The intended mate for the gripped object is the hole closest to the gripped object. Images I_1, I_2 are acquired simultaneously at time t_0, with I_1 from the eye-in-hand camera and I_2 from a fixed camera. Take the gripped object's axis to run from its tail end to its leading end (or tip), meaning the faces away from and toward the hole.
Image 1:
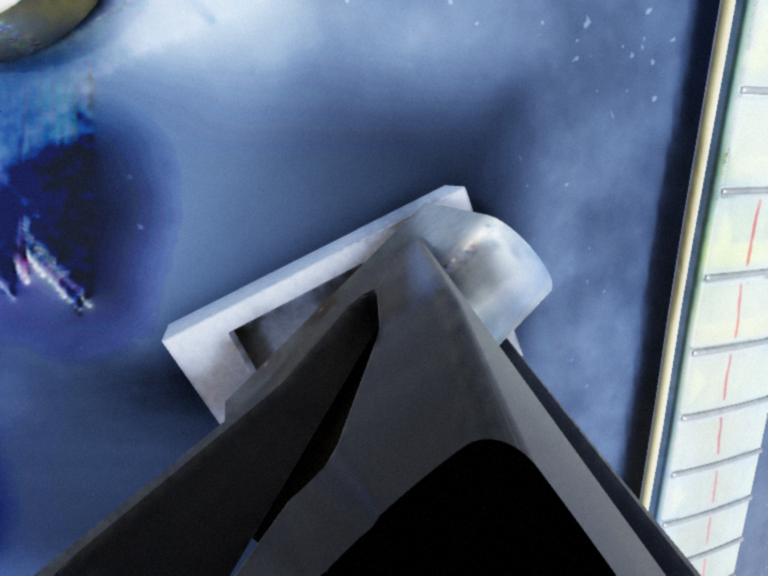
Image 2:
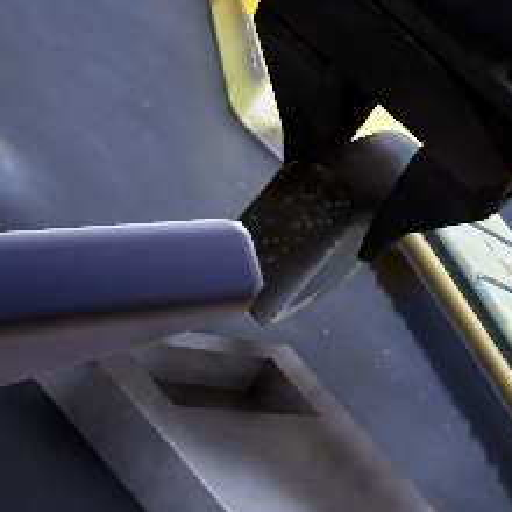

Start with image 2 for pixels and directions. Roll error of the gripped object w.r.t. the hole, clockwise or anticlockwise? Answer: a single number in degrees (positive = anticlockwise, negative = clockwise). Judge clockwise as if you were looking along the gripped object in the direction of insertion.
18

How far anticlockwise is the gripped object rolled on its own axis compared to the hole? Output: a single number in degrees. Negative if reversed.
18

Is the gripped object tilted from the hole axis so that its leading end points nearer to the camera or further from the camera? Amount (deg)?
Further, 1°

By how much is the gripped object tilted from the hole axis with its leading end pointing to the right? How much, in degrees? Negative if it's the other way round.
0

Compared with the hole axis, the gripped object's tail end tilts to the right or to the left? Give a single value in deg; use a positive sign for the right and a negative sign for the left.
0

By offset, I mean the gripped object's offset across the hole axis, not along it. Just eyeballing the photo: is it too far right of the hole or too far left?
It's too far left.
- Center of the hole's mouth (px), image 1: [346, 309]
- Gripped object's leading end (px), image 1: [354, 328]
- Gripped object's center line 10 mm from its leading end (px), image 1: [365, 344]
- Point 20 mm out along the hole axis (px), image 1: [365, 332]
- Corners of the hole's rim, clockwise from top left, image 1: [225, 334], [428, 228], [451, 288], [262, 393]
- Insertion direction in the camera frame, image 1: [-0.31, -0.24, 0.92]
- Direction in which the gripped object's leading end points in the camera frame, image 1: [-0.31, -0.26, 0.92]
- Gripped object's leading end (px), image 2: [276, 277]
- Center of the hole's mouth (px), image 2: [224, 381]
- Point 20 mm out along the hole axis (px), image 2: [279, 315]
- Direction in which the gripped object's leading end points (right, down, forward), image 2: [-0.64, 0.72, 0.27]
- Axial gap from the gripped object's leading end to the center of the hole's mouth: 26.4 mm
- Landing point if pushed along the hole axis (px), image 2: [204, 363]
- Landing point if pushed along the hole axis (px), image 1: [331, 298]

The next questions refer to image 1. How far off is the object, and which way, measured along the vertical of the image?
3.9 mm toward the top

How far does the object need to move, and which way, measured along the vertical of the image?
3.9 mm toward the bottom

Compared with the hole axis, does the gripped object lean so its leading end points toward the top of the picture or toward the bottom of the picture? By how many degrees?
Up, 1°
